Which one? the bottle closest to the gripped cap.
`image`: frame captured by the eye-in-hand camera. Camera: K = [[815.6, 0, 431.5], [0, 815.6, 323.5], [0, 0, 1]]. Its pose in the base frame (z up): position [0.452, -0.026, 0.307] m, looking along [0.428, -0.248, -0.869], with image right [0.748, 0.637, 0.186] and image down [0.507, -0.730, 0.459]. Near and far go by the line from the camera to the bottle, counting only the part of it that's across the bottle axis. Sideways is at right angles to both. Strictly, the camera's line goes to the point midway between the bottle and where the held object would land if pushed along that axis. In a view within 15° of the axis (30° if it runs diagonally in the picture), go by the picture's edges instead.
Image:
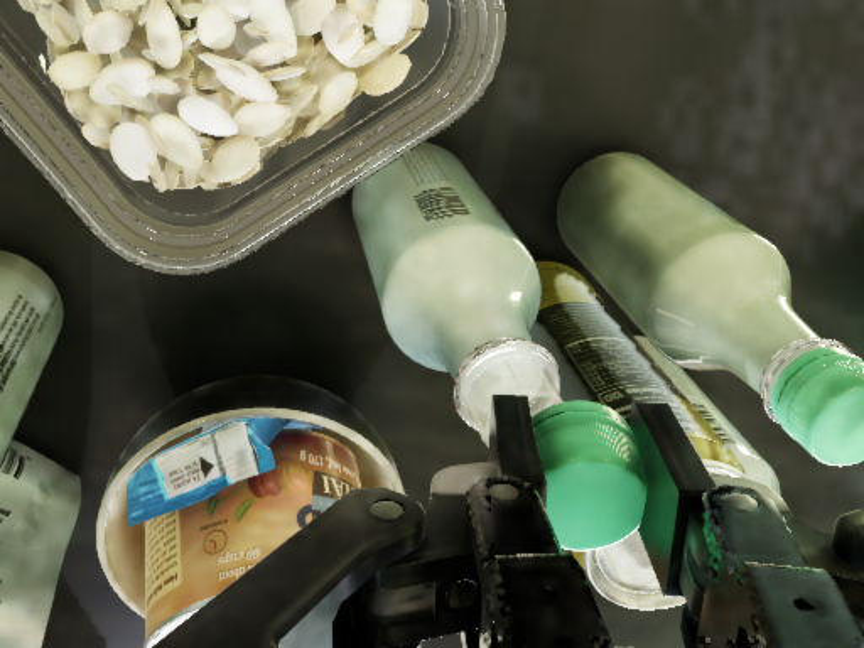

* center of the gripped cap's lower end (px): (574, 447)
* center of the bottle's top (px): (527, 427)
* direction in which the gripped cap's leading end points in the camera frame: [0.02, -0.50, 0.86]
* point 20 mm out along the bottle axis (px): (555, 483)
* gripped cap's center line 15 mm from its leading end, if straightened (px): (600, 492)
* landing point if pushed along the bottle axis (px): (556, 416)
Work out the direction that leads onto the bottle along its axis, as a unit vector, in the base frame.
[0.00, 0.00, -1.00]
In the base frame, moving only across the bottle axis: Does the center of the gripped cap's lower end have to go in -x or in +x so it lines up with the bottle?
-x
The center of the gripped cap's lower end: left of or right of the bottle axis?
right
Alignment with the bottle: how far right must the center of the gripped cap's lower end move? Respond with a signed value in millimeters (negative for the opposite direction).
-7.0
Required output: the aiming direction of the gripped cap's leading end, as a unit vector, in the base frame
[0.13, 0.17, -0.98]
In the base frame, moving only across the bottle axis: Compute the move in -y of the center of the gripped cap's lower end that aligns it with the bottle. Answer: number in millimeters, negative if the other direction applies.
6.0
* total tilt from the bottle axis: 12.3°
